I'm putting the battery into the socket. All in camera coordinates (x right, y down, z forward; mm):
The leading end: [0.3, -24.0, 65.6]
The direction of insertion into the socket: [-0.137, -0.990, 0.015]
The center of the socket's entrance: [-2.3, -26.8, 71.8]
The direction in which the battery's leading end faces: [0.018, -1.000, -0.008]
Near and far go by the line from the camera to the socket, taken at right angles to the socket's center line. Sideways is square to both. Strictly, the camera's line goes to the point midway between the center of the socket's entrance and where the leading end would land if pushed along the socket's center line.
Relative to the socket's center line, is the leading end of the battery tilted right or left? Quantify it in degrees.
right, 8.9°

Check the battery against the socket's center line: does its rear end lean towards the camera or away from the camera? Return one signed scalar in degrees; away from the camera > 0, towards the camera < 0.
0.9

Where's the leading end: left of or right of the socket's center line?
right

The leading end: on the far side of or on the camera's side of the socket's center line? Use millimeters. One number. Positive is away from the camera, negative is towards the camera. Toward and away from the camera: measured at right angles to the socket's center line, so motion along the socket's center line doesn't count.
-6.0
